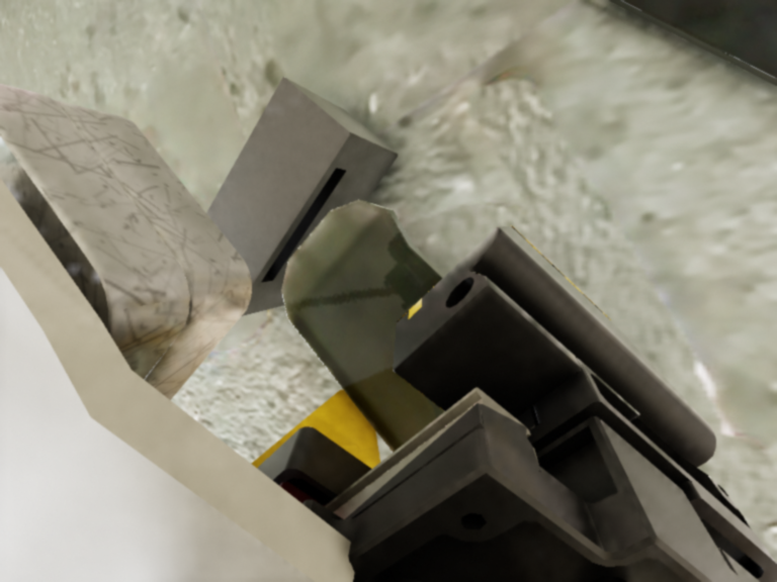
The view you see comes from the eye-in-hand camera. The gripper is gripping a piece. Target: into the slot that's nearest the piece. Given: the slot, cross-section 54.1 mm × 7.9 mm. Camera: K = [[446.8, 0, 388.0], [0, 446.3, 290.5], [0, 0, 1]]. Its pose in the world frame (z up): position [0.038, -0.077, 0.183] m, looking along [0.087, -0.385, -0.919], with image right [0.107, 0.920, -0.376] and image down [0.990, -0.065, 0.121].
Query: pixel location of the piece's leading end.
[310, 236]

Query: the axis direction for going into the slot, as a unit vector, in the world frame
[-0.72, -0.70, 0.00]

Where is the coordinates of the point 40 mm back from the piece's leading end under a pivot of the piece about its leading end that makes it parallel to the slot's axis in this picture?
[389, 310]

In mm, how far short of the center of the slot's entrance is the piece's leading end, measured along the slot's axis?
7.1 mm

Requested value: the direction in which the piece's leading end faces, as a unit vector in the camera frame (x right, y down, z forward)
[-0.65, -0.73, 0.20]

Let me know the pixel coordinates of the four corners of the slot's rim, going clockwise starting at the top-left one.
[336, 167], [346, 170], [273, 280], [260, 282]

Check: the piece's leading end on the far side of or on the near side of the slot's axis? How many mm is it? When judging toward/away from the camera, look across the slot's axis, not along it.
Near side, 5.3 mm

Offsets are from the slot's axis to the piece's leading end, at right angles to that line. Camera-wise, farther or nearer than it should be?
Nearer

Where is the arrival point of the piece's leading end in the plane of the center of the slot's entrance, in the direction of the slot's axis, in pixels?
[297, 224]

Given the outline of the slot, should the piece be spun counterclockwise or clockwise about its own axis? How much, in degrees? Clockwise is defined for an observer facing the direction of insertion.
Clockwise, 1°

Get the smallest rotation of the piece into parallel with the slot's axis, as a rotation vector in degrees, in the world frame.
[-1, 1, 5]

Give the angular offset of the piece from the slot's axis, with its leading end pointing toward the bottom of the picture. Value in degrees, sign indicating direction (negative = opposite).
-5
